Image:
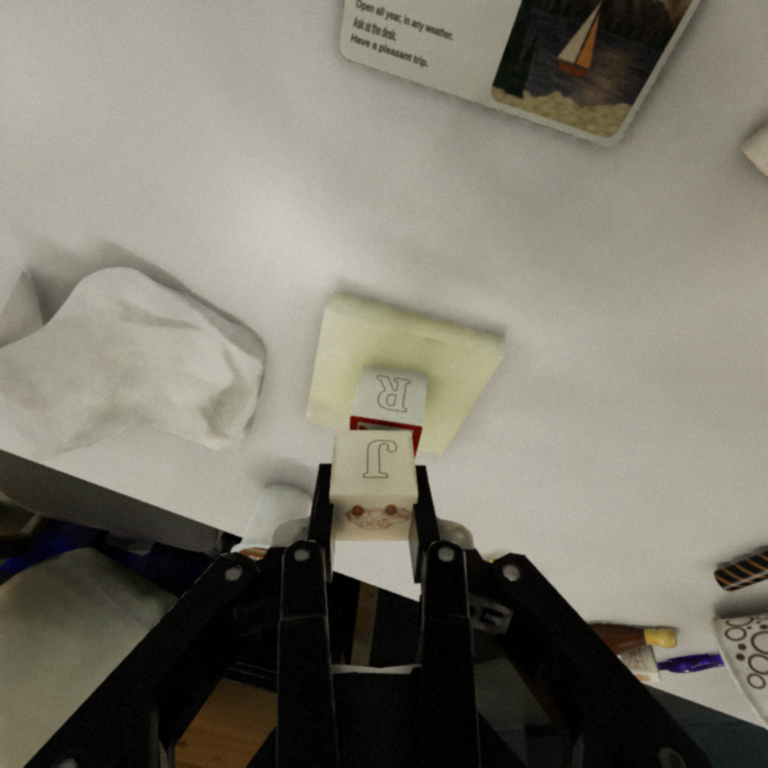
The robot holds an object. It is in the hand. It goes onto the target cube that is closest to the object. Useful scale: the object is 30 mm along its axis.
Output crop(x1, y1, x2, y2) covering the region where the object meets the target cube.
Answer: crop(280, 350, 480, 550)
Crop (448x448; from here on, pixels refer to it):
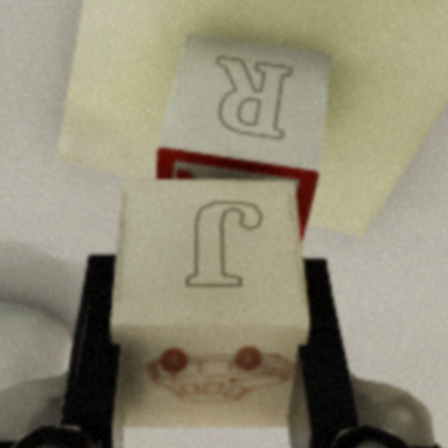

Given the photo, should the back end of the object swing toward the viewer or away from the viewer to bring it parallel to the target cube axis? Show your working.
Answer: If it were straight, the object would be seen about 55° from end-on
It's seen about 48° from end-on
Its back end leans 55 - 48 = 7° toward the viewer, so its leading end points away from the viewer
=> Away

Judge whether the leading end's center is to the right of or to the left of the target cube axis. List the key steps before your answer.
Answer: Leading end at (206, 233), target cube at (231, 208)
Gap along the axis ≈ 6.2 mm
Pushed straight on, it lands at (211, 206)
Its miss has a component of 19.6 px to the left
Scale that way ≈ 5.31 px/mm
Offset = 19.6 / 5.31 = 3.7 mm
=> Left

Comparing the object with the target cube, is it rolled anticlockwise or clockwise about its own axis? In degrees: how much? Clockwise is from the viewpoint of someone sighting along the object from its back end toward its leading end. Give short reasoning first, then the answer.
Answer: Across its leading end, its midline runs from (125, 232) to (287, 233)
Matched to the target cube, that would run from (125, 230) to (287, 236)
So it's rolled about 3° anticlockwise
=> Anticlockwise, 3 deg

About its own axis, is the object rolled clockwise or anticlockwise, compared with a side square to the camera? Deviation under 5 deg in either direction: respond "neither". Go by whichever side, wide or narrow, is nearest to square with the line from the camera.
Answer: neither
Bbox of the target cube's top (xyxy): [152, 144, 320, 264]
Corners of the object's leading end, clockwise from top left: (122, 176), (294, 178), (281, 284), (127, 283)
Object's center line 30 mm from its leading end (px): (208, 376)
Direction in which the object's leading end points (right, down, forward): [-0.03, -0.63, 0.78]
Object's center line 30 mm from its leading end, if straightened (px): (178, 384)
